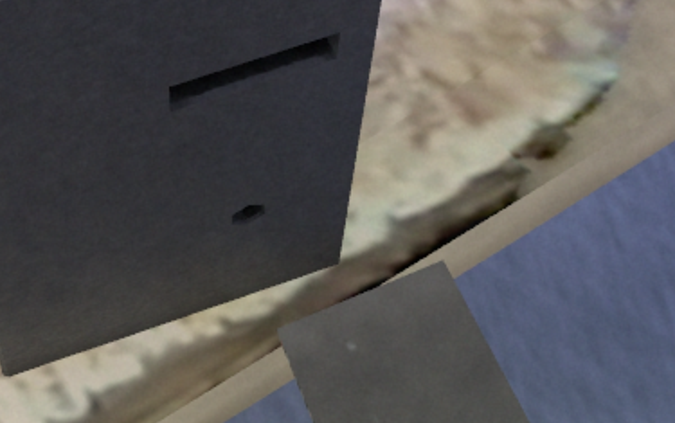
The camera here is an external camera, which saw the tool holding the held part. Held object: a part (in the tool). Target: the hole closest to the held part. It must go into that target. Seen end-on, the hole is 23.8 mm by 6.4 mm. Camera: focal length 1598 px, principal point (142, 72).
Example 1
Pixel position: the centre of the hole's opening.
(254, 72)
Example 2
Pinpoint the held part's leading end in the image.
(360, 300)
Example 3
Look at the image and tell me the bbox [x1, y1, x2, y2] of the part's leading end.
[276, 259, 443, 341]
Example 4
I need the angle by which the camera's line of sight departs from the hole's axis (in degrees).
61.1
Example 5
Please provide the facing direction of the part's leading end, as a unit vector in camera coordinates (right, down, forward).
[-0.35, -0.81, 0.47]
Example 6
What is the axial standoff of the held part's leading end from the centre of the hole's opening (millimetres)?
34.6
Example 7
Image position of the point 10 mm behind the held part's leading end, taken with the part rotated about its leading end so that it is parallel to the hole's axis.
(394, 375)
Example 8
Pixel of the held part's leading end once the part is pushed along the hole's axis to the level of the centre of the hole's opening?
(255, 72)
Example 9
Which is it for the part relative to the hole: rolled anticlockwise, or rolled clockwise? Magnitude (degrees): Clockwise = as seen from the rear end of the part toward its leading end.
8.3 deg anticlockwise
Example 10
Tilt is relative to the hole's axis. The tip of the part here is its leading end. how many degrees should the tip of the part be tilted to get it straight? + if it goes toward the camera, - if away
-2.8°
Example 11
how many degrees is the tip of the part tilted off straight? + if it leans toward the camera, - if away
+2.8°
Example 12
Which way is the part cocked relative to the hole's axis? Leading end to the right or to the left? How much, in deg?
0.4 deg left
